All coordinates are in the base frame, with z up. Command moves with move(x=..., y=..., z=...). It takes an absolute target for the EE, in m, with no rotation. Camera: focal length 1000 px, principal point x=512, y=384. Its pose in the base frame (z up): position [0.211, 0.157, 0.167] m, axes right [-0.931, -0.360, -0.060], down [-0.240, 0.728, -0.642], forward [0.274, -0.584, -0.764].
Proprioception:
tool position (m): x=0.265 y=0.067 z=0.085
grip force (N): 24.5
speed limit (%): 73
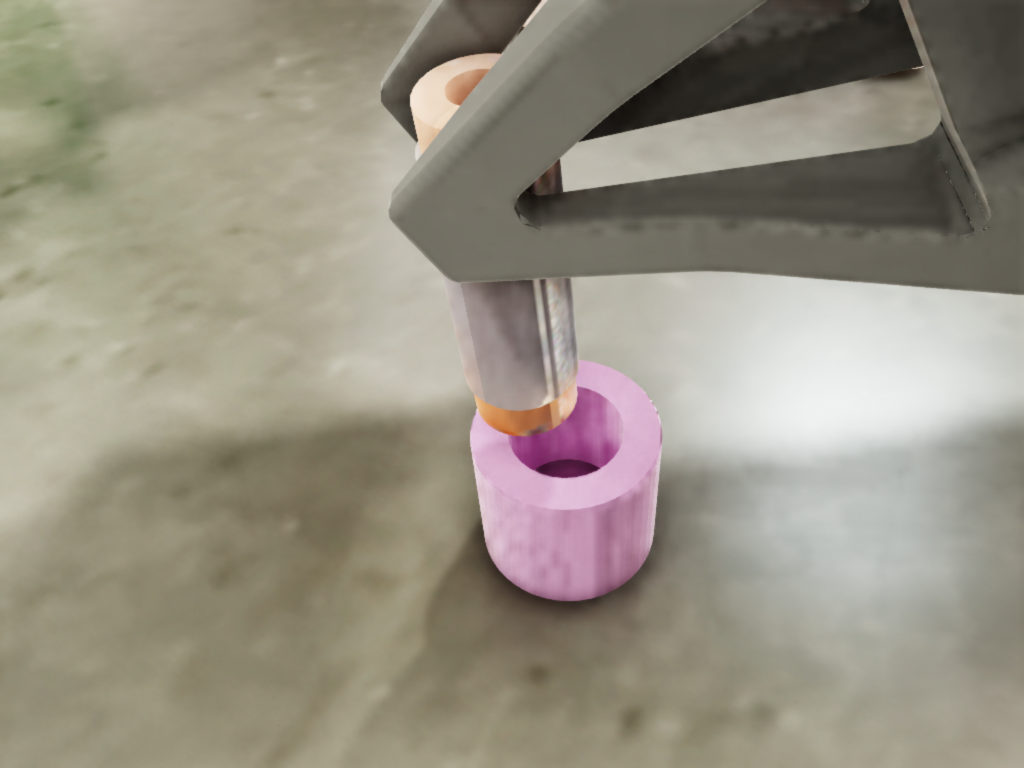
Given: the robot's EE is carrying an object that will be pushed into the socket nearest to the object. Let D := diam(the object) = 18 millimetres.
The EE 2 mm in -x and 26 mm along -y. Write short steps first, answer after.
Now at x=0.265 y=0.067 z=0.085
Move by x=-0.002 y=-0.026 z=0.000
x: 0.265 - 0.002 = 0.263
y: 0.067 - 0.026 = 0.041
z: 0.085 + 0.000 = 0.085
Final answer: move(x=0.263, y=0.041, z=0.085)
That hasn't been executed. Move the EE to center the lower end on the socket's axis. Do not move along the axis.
move(x=0.260, y=0.063, z=0.085)
